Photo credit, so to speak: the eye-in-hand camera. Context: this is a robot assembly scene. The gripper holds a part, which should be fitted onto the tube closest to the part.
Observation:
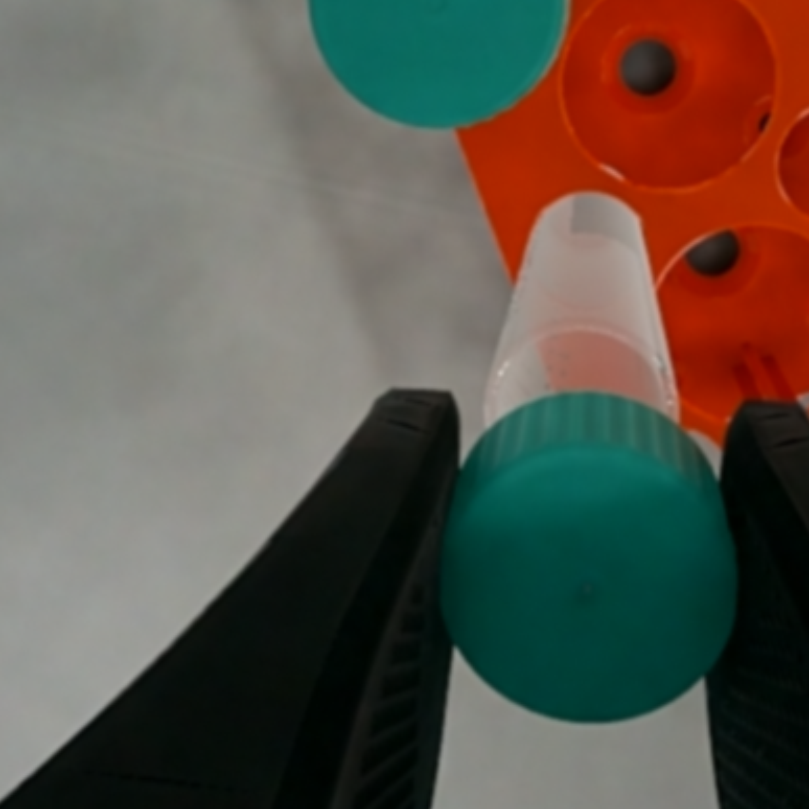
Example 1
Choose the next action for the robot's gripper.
Move the part 0.6 mm left and 5.7 mm closer to the camera. Then slide it straight on.
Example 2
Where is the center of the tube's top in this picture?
(580, 412)
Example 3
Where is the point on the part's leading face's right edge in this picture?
(726, 524)
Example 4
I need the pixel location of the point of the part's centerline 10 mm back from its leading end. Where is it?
(586, 586)
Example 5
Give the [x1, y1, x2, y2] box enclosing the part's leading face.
[450, 388, 725, 645]
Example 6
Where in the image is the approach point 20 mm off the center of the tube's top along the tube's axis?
(578, 520)
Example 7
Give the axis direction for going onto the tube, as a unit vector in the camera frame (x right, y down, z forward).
[0.08, -0.16, 0.98]
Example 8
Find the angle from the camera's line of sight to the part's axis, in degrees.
26 degrees
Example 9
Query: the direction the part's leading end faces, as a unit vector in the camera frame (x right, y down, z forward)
[0.08, -0.16, 0.98]
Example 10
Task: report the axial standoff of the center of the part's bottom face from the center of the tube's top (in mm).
8.4 mm
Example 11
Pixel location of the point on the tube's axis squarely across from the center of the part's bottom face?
(580, 451)
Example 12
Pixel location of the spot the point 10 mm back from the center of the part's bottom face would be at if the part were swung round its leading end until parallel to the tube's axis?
(586, 586)
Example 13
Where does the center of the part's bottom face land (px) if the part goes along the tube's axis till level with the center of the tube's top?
(586, 475)
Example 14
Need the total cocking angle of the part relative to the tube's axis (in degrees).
0 degrees
